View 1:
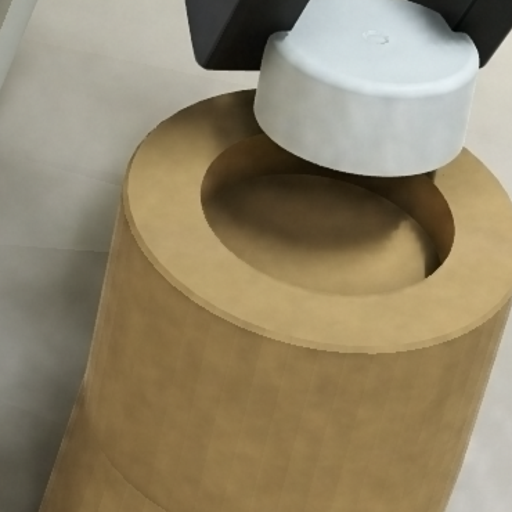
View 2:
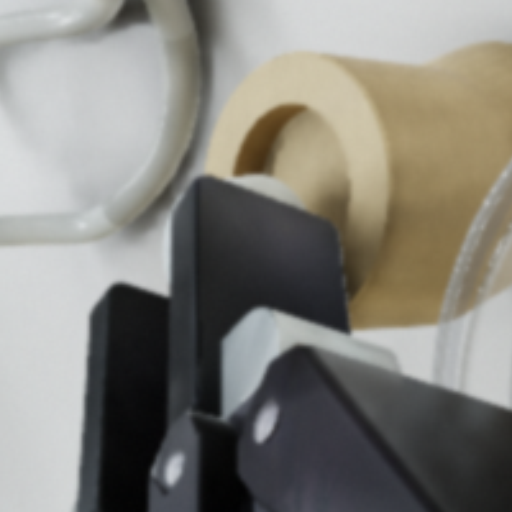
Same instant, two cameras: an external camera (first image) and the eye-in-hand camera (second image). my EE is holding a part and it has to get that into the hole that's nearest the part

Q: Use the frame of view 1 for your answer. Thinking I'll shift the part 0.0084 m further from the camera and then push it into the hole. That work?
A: No. That move goes the wrong way. Tilt the part's back end 3° to the right and 8° nearer to the camera, pivoting on its leading end. Move the part 0.0084 m nearer to the camera. Then slide it straight in.
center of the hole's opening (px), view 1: [329, 209]
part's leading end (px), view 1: [359, 122]
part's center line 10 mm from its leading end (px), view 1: [376, 37]
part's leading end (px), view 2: [262, 250]
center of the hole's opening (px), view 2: [287, 192]
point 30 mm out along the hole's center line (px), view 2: [115, 187]
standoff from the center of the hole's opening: 0.0054 m
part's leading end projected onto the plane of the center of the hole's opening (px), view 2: [291, 250]
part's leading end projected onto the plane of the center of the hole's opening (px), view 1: [349, 162]
